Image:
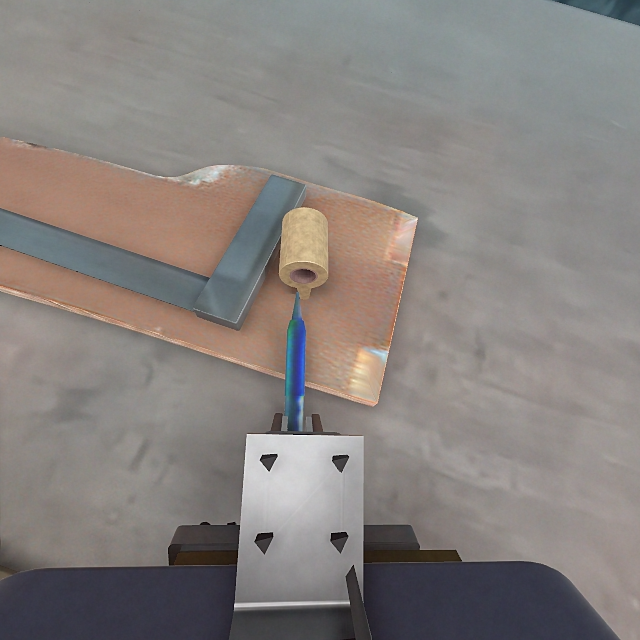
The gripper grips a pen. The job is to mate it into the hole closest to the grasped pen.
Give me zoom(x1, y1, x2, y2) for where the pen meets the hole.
zoom(270, 240, 380, 350)
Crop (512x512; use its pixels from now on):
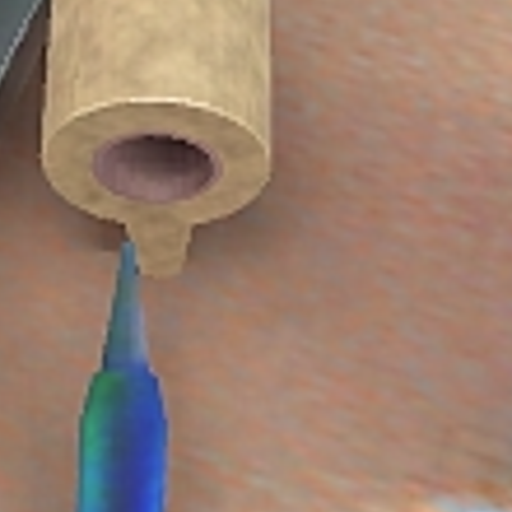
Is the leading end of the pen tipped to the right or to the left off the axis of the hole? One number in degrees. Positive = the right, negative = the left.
-0.3
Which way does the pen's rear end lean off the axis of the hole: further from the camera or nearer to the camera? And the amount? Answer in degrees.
Further, 12.3°
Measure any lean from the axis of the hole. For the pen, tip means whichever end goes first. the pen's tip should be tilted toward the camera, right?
no
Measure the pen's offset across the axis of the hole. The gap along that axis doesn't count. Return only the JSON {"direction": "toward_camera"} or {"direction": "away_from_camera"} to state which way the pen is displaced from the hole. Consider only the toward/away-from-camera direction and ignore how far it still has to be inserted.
{"direction": "away_from_camera"}
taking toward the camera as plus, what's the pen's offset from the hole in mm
-3.2 mm
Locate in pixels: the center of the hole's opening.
(156, 168)
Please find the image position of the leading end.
(128, 243)
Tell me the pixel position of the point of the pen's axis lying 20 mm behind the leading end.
(124, 389)
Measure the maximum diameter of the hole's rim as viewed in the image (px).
115 px
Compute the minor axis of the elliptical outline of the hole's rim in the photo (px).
63 px
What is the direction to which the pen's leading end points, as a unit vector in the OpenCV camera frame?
[0.01, -0.97, 0.23]
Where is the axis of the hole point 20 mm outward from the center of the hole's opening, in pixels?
(152, 298)
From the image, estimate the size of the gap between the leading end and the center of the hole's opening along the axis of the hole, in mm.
10.0 mm
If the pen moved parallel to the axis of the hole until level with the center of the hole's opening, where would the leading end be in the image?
(131, 179)
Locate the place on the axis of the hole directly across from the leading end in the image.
(154, 232)
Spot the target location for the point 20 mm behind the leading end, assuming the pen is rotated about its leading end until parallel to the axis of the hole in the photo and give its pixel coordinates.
(123, 378)
